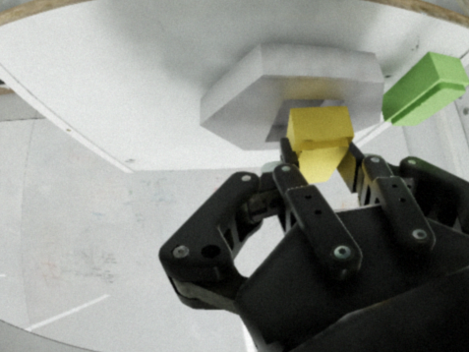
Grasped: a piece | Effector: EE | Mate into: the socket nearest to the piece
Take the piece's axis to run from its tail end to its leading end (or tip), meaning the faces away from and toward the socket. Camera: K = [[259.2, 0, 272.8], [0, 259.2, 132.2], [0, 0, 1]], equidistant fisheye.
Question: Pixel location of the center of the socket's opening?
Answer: [299, 124]

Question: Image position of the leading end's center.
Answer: [310, 134]

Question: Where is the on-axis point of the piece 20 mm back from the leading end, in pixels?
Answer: [315, 163]

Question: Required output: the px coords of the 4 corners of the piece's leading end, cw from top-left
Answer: [290, 108], [346, 105], [324, 153], [283, 156]

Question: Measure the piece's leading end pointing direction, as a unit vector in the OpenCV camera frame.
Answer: [-0.09, -0.88, 0.48]

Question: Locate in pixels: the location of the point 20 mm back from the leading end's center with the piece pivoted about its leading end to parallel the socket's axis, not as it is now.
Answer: [315, 164]

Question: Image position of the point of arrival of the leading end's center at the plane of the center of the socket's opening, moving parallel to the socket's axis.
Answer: [308, 122]

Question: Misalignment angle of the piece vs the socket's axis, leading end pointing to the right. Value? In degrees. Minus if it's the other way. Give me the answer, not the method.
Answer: -1

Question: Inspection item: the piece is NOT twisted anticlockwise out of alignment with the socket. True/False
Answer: False

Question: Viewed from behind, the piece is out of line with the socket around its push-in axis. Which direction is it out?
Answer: Counterclockwise

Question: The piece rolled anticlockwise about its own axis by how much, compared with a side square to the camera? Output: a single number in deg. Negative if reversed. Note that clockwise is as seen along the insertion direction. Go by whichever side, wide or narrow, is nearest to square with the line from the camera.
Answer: -13

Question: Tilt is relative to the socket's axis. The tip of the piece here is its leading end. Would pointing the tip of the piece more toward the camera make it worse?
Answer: No

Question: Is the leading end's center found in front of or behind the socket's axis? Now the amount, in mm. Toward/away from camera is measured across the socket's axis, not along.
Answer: In front, 0.1 mm
